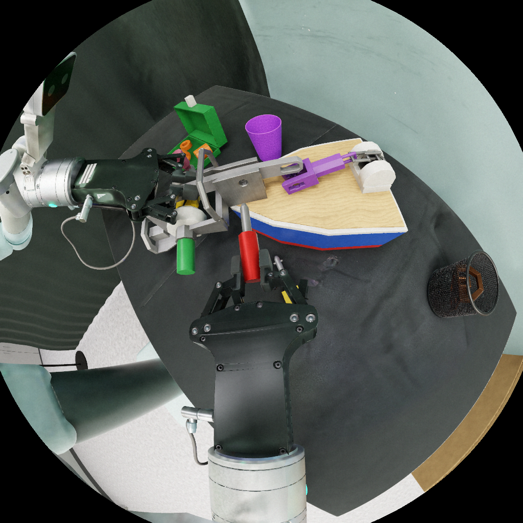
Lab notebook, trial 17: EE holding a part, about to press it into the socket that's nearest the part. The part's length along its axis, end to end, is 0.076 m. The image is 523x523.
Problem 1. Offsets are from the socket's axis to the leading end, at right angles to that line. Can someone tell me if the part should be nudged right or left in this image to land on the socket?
It should be nudged right.
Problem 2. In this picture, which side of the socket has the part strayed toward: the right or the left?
It has strayed toward the left.
